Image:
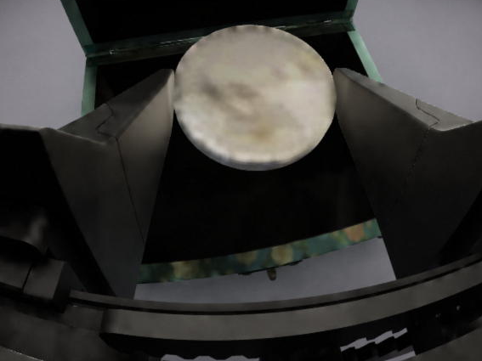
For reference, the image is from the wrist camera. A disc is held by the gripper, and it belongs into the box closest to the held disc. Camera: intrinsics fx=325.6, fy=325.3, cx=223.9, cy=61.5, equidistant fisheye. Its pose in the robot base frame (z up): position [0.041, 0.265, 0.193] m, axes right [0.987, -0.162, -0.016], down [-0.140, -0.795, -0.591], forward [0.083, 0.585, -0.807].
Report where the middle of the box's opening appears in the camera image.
(245, 135)
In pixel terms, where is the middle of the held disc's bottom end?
(253, 97)
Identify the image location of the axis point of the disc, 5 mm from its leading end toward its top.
(255, 89)
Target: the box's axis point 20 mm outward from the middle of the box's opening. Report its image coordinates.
(247, 115)
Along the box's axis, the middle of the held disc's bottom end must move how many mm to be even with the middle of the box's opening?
36.1 mm
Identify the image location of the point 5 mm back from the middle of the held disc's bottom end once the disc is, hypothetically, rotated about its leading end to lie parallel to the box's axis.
(254, 90)
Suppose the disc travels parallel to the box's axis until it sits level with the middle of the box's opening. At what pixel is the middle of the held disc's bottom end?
(248, 136)
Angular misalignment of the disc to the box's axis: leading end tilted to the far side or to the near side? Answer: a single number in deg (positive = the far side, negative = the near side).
-3
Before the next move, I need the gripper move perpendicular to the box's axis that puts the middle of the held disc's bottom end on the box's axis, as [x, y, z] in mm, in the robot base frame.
[-1.5, 1.2, 0.0]
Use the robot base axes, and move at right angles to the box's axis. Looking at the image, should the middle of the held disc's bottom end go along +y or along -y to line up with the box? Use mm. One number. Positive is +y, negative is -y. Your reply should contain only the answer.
1.2
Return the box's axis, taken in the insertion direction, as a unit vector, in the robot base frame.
[0.00, 0.00, -1.00]
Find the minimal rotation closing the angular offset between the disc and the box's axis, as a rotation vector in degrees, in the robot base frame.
[2, -3, 0]
